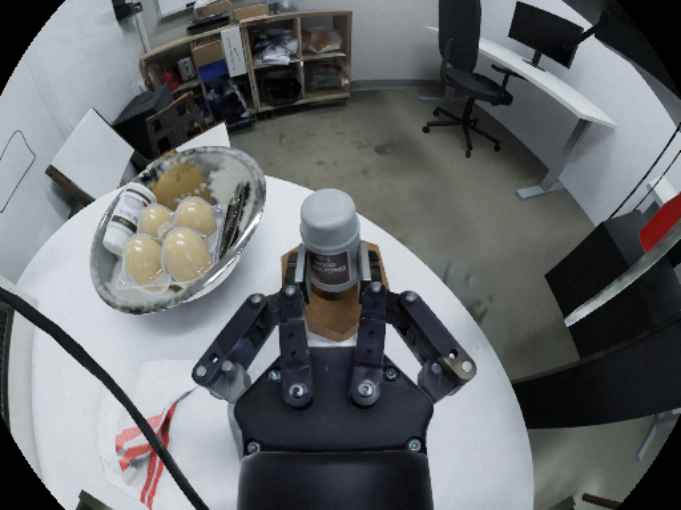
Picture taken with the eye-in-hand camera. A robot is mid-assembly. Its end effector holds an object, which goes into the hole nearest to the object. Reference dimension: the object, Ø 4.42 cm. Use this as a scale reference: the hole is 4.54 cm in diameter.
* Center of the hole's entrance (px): [333, 275]
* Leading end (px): [334, 266]
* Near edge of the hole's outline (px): [333, 300]
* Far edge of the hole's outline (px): [333, 252]
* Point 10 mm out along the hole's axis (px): [333, 269]
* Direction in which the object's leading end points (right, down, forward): [0.04, 0.54, 0.84]
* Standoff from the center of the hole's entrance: 14.7 mm
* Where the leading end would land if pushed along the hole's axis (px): [334, 275]
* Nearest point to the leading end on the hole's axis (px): [333, 266]
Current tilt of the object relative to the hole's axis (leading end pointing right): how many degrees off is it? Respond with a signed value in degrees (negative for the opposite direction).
4
